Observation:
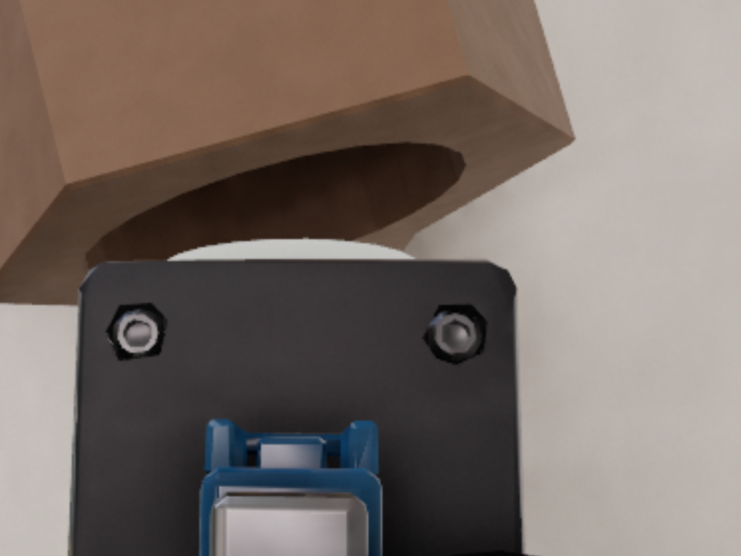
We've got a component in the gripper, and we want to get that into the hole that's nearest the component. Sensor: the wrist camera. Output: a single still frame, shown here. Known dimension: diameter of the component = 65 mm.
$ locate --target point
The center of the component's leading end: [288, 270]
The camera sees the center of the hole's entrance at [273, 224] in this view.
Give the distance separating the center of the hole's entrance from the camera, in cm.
18.1 cm

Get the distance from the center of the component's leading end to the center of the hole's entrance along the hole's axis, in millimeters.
6.1 mm

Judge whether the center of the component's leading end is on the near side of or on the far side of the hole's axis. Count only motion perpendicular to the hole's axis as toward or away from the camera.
far side

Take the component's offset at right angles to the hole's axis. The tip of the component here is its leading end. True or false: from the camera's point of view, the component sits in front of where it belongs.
False

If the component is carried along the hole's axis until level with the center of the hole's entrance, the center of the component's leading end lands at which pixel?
[279, 237]

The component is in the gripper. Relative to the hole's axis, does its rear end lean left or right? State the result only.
left

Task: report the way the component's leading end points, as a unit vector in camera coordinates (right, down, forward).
[0.00, -1.00, 0.08]

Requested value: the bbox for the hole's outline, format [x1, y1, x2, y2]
[81, 142, 466, 287]

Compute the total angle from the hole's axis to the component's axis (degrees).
14°
